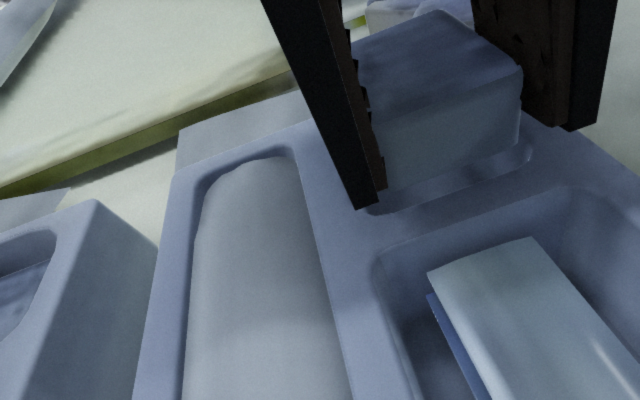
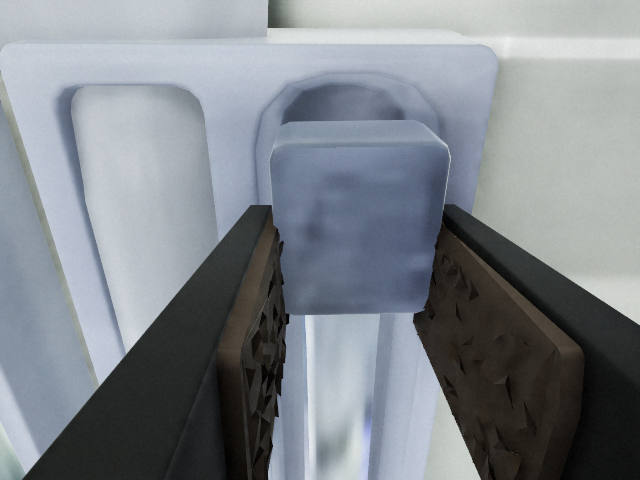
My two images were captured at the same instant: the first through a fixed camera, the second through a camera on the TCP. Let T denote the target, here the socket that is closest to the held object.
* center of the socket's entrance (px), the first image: [418, 139]
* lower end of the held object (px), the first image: [419, 130]
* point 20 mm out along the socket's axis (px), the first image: [404, 57]
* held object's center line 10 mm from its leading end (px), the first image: [413, 91]
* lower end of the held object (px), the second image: [349, 199]
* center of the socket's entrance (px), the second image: [348, 186]
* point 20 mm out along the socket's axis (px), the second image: [356, 225]
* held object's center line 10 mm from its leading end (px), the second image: [354, 221]
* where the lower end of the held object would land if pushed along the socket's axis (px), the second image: [348, 194]
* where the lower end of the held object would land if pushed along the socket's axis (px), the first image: [421, 143]

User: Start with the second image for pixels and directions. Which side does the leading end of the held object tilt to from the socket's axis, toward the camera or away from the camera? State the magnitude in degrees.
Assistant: 2.6 degrees toward

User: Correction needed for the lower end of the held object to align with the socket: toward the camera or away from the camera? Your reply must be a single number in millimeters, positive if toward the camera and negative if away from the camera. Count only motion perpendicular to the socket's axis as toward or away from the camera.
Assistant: +1.6
